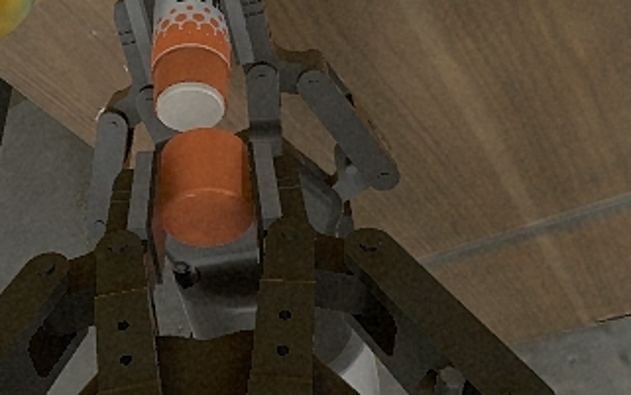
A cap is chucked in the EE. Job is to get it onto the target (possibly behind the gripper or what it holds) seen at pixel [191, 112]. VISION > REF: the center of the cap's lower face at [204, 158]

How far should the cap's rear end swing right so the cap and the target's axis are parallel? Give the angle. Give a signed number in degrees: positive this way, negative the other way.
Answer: -0.3

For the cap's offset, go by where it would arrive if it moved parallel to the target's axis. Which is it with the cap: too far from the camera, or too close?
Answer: Too close to the camera, 2.2 mm.

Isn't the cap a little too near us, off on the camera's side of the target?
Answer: Yes

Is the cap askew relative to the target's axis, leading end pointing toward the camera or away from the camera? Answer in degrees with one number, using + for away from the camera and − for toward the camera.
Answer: 3.9

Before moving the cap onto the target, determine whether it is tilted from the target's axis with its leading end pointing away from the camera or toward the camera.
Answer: Away
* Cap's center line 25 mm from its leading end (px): [207, 222]
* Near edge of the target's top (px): [190, 87]
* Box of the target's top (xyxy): [156, 88, 224, 134]
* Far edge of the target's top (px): [191, 134]
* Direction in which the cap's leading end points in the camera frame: [0.00, -0.78, 0.63]
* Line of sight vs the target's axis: 47.6°
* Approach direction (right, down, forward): [0.00, -0.82, 0.57]
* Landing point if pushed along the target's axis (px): [203, 107]
